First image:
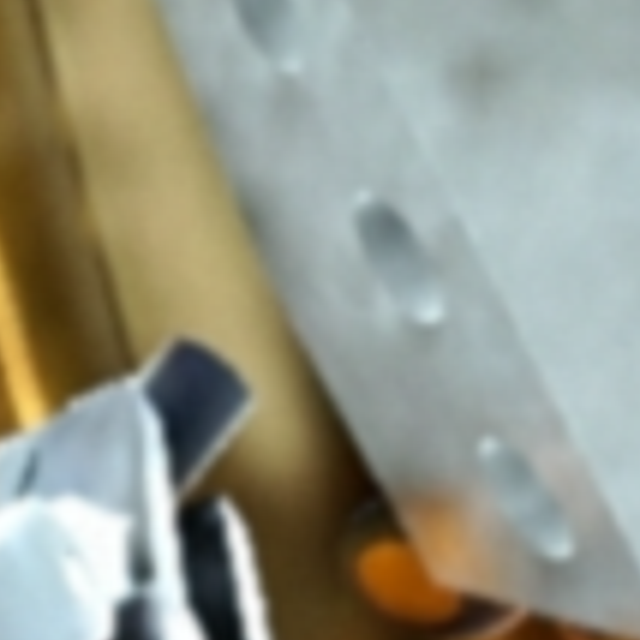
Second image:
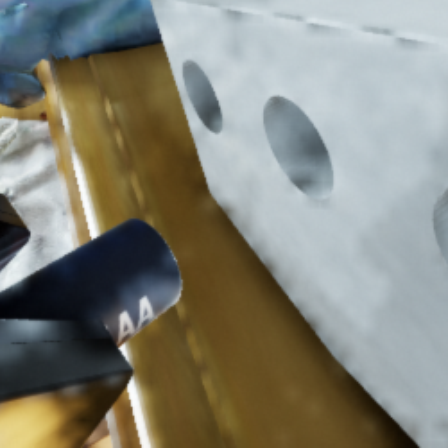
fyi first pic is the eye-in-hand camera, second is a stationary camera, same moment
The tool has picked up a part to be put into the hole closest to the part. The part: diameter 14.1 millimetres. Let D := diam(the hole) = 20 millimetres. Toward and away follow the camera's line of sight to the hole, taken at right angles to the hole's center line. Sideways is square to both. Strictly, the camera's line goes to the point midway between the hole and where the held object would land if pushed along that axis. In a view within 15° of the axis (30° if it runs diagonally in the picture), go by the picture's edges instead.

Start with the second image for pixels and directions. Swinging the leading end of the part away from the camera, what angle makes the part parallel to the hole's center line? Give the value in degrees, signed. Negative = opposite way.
-21

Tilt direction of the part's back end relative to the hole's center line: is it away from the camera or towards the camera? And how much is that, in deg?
21 degrees towards

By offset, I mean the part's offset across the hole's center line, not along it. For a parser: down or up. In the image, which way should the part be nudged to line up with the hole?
up

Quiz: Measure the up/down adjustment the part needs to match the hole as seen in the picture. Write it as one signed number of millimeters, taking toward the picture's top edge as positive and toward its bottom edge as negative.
+4.3 mm

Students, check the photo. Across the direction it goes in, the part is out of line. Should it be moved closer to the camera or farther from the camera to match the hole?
Closer

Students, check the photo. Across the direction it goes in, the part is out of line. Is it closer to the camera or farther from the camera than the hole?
Farther
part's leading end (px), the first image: (213, 370)
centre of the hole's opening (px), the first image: (396, 258)
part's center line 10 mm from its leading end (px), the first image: (169, 425)
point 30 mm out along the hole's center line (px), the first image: (212, 366)
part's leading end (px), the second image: (152, 259)
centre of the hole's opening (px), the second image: (295, 148)
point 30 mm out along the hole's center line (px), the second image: (134, 235)
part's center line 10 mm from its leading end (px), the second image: (92, 299)
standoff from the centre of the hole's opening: 29.0 mm
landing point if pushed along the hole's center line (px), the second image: (303, 172)
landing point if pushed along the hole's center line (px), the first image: (387, 267)
